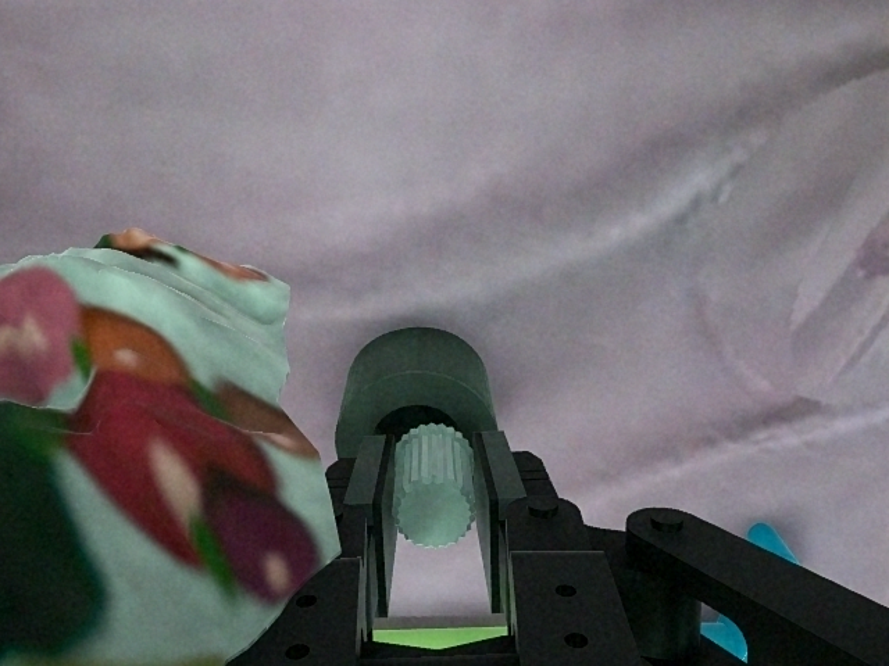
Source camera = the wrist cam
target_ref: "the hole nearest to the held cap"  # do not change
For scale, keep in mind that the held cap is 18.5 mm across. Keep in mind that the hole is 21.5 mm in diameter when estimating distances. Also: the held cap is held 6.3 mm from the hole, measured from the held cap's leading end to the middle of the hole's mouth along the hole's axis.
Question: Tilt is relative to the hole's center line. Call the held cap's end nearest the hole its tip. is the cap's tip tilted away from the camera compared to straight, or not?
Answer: yes
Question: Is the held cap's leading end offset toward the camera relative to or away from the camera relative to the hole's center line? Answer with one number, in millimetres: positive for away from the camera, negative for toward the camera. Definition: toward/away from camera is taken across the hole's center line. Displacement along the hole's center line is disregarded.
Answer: +0.1
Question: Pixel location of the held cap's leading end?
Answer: [433, 460]
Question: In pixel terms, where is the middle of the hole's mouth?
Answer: [417, 444]
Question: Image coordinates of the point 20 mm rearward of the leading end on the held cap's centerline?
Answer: [433, 506]
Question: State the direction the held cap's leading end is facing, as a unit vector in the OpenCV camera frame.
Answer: [-0.02, -0.28, 0.96]
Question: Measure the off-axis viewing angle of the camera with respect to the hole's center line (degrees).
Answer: 33°
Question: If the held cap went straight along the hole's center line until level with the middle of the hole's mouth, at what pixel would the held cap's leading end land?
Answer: [432, 445]
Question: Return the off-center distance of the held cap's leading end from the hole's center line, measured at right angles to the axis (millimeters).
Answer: 3.7 mm
